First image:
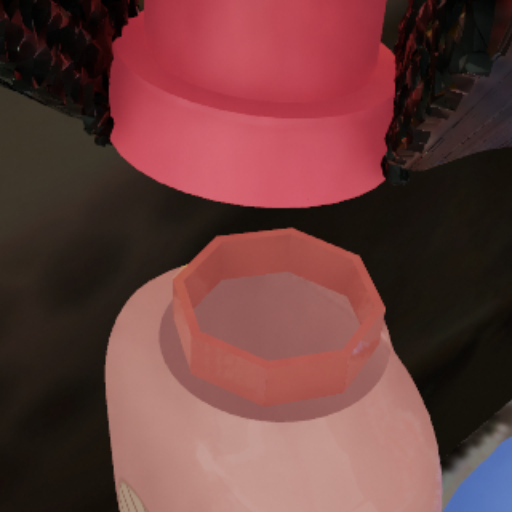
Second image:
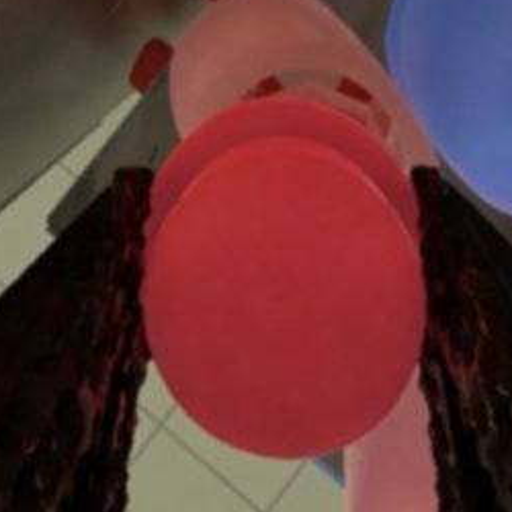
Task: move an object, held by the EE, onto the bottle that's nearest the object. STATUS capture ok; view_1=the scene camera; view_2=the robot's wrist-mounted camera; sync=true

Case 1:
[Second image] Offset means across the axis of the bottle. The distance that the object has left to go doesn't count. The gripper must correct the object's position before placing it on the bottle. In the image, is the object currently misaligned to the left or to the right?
To the left
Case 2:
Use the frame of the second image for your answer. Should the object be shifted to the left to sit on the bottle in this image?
No
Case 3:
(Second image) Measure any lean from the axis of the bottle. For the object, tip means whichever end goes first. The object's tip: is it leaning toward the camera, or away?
away
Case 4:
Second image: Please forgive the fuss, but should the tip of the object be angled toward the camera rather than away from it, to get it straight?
Yes
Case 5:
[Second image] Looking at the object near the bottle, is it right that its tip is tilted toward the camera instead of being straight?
No
